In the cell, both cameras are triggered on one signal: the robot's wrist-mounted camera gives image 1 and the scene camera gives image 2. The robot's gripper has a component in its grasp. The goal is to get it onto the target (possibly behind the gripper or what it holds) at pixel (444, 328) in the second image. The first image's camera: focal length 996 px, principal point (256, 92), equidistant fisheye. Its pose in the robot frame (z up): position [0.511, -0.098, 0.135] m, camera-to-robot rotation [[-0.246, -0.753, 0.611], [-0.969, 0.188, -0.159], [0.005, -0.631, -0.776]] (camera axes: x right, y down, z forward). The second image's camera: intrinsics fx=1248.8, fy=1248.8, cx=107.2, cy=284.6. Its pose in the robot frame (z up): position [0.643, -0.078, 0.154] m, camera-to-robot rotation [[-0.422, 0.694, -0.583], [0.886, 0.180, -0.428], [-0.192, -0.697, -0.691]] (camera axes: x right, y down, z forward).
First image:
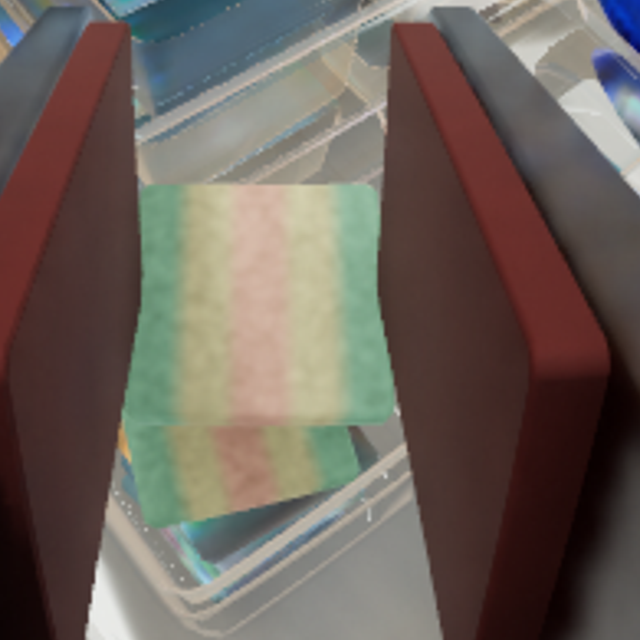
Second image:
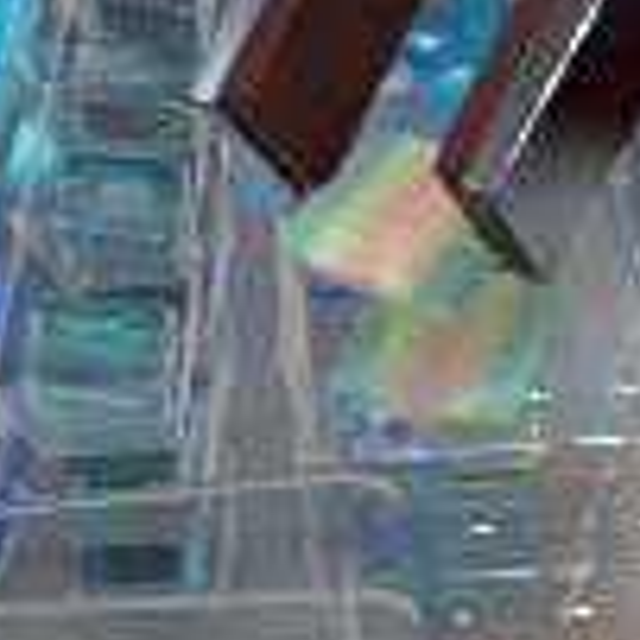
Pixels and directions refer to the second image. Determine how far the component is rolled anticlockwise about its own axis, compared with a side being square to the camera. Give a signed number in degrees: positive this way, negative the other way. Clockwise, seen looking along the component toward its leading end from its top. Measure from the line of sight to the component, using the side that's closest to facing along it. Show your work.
Across its leading end, its midline runs from (327, 198) to (501, 259)
Square to the camera, that would run from (312, 232) to (512, 222)
So it's rolled about 31° clockwise
Final answer: -31

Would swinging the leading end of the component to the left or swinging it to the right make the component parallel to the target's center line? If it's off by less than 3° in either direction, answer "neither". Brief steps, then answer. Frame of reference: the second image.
Leading end at (410, 227)
10 mm back along its center line: (407, 154)
If it were straight, that would be at (408, 154)
The difference has a component of 0.6 px to the left
At about 10.25 px/mm, that's 0.6 / 10.25 = 0.1 mm
Its top leans asin(0.1 / 10) = 1° that way, so its leading end points to the right
Final answer: neither

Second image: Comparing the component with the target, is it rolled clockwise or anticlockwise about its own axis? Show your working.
Across its leading end, its midline runs from (327, 198) to (501, 259)
Matched to the target, that would run from (317, 212) to (510, 243)
So it's rolled about 14° clockwise
Final answer: clockwise

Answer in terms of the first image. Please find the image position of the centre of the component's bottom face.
(259, 307)

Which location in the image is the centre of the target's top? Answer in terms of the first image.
(227, 397)

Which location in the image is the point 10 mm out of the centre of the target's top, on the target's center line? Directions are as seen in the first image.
(225, 355)

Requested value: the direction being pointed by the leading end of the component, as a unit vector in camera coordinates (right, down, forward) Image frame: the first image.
[-0.01, 0.63, 0.77]

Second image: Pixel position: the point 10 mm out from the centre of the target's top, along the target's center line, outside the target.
(444, 266)

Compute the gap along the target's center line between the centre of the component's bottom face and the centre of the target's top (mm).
16.0 mm

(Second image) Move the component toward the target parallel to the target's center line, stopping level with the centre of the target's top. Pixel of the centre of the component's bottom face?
(414, 328)

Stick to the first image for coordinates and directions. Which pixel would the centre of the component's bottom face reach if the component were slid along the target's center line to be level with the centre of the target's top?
(258, 381)
